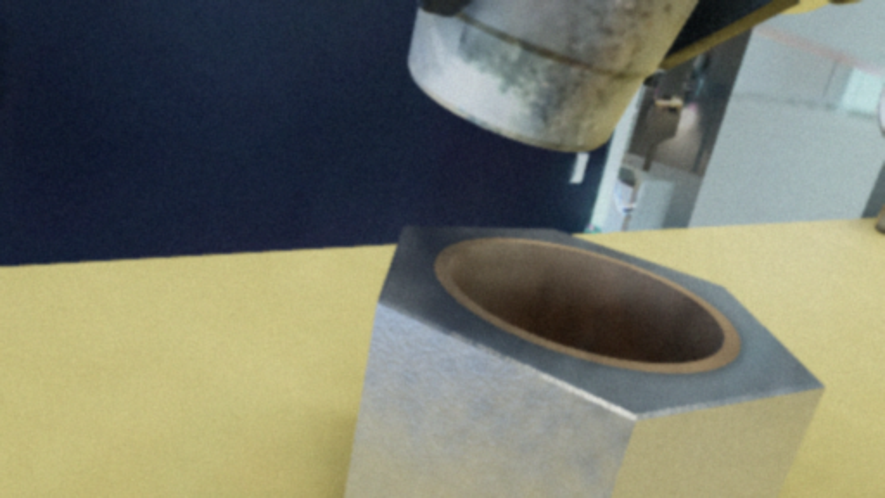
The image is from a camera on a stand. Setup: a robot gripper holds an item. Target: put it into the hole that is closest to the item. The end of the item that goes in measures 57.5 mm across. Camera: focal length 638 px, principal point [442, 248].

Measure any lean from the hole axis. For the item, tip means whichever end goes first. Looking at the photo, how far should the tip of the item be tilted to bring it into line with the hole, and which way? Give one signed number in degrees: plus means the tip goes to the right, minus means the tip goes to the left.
10°
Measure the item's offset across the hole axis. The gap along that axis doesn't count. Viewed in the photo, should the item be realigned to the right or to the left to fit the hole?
Right
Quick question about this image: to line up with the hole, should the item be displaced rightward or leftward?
It should be displaced rightward.
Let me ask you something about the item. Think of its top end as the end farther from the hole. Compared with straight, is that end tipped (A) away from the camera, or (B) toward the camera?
B
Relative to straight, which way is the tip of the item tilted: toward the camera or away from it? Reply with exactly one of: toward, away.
away
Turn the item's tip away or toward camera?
toward
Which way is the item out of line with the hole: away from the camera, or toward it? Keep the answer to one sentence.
It is out of line away from the camera.
